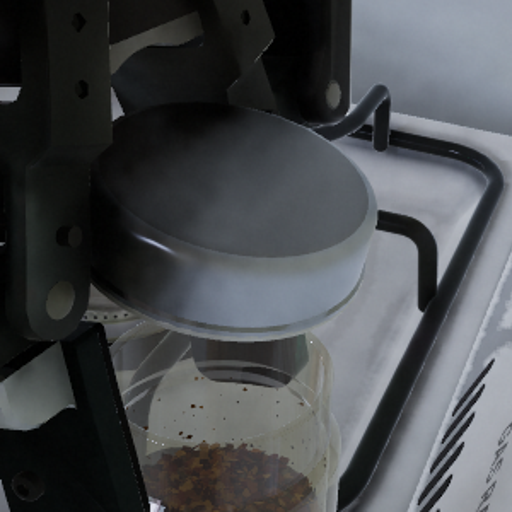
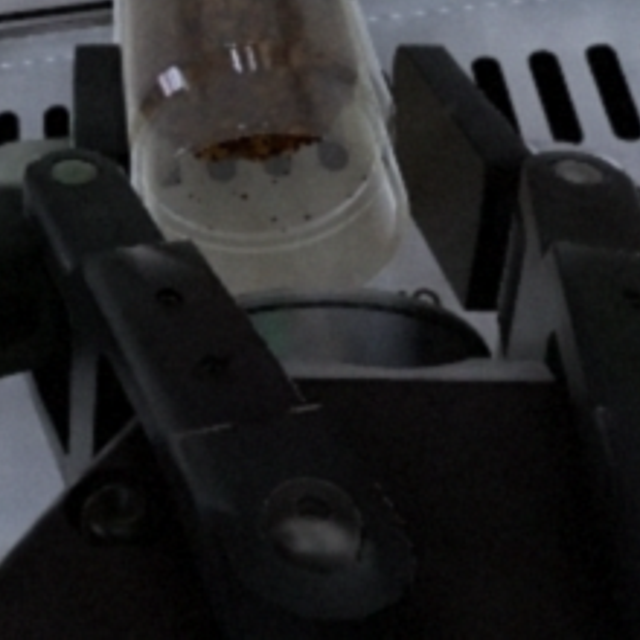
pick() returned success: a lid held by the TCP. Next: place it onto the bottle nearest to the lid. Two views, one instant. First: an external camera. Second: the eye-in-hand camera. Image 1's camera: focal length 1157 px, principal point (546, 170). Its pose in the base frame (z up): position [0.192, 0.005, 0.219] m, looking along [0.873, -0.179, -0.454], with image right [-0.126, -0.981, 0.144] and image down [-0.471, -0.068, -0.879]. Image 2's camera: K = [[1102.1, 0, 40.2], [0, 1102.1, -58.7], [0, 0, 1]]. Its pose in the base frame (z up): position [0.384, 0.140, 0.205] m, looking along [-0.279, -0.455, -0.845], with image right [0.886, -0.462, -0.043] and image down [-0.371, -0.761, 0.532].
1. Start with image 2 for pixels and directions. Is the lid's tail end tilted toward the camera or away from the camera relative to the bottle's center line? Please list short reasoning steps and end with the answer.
If it were straight, the lid would be seen about 54° from end-on
It's seen about 65° from end-on
Its tail end leans 65 - 54 = 11° away from the camera, so its leading end points toward the camera
Final answer: away
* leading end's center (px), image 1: (221, 245)
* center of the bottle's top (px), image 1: (217, 370)
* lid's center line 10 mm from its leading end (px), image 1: (233, 195)
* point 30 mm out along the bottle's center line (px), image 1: (220, 217)
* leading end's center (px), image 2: (296, 377)
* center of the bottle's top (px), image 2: (269, 226)
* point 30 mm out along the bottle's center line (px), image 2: (303, 414)
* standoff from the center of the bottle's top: 24.8 mm
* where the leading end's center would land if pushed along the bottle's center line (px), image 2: (270, 227)
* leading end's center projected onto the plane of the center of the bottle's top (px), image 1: (218, 370)
